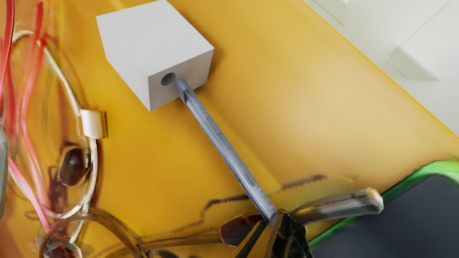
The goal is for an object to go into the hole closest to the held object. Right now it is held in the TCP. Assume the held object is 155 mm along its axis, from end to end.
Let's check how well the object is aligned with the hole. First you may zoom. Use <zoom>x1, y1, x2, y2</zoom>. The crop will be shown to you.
<zoom>140, 40, 240, 140</zoom>
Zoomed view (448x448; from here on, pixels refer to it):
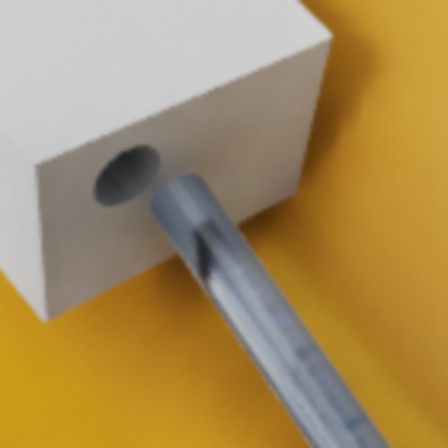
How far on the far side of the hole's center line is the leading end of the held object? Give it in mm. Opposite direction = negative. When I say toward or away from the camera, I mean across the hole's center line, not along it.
5.9
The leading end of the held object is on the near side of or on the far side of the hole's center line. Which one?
Far side
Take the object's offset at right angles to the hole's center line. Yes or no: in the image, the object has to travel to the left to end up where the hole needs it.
Yes
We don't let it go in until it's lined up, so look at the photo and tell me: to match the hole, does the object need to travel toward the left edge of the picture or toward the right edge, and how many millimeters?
Toward the left edge, 2.7 mm
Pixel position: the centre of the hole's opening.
(127, 176)
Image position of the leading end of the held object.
(176, 195)
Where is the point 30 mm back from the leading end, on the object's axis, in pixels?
(321, 403)
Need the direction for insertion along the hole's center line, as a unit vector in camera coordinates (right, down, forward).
[-0.65, -0.72, 0.25]
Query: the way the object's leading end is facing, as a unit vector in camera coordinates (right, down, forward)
[-0.57, -0.79, 0.21]
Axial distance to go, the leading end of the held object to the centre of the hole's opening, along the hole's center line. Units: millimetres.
2.3 mm
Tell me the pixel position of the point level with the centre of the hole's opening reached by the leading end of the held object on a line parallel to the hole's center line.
(164, 181)
